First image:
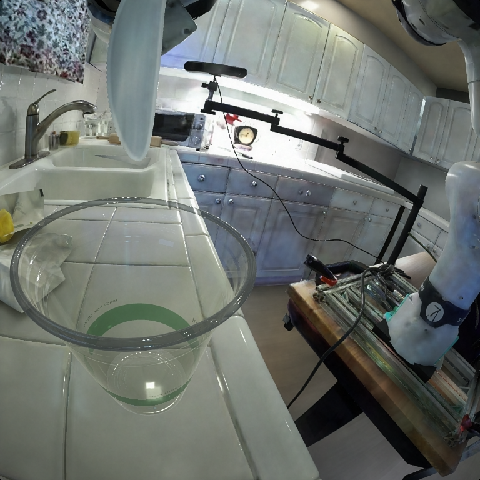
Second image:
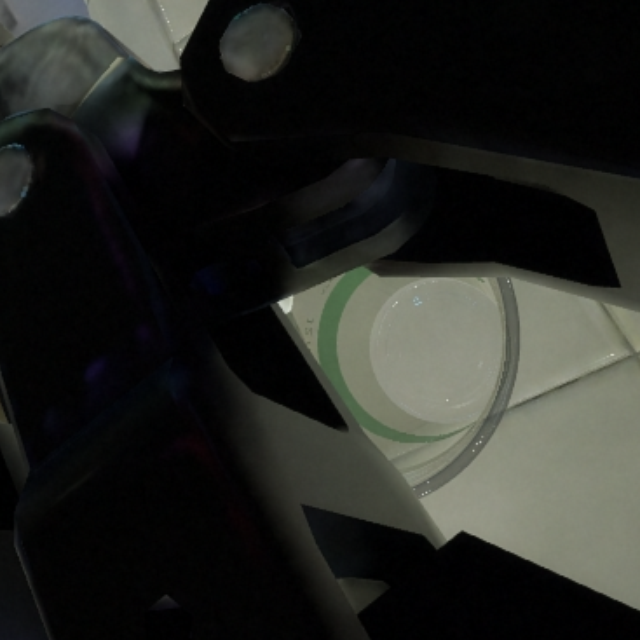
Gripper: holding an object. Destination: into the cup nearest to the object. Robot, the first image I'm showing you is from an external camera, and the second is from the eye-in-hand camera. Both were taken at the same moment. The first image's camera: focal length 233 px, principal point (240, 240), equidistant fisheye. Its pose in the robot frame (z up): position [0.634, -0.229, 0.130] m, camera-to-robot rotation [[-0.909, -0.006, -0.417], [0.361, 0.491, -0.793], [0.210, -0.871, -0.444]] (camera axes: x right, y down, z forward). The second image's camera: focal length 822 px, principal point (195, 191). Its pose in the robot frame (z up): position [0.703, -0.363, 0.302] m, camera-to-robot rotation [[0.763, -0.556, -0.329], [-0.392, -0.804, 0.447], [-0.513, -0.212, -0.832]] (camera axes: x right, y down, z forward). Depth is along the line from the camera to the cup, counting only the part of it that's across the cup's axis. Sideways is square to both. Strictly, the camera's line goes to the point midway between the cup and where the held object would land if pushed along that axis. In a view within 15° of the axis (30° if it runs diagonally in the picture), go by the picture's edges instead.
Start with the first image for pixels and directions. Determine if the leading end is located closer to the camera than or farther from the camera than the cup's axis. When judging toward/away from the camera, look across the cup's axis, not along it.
Closer
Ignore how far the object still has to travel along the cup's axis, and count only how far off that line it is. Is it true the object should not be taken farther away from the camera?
No
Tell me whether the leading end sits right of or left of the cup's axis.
Right
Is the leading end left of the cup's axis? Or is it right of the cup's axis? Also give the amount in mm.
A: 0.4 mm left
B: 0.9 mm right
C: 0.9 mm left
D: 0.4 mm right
B
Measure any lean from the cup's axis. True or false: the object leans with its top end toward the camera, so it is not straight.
True
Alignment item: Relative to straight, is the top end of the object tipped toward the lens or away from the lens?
The top end is tipped 3° toward the lens.
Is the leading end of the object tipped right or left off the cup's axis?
Right
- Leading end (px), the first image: (137, 161)
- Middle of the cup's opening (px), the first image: (132, 238)
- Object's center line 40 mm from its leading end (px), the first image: (144, 36)
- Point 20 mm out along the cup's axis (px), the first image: (133, 186)
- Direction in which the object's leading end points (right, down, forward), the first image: [-0.12, 0.83, 0.54]
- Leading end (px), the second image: (284, 313)
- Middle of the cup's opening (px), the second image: (335, 328)
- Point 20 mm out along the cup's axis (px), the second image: (306, 322)
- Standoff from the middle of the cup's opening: 29.2 mm
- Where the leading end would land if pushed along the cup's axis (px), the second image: (329, 323)
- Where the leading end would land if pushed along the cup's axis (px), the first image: (134, 241)
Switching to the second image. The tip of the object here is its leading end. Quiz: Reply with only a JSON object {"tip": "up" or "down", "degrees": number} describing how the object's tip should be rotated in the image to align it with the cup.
{"tip": "up", "degrees": 7}
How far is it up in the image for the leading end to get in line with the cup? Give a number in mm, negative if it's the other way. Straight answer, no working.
-1.0
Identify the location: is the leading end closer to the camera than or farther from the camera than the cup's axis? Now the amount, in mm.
Farther, 2.2 mm
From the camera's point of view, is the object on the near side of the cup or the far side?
The far side.
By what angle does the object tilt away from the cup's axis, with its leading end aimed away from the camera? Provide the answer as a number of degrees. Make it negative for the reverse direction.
3
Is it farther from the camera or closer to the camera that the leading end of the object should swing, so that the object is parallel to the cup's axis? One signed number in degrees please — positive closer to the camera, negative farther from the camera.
3
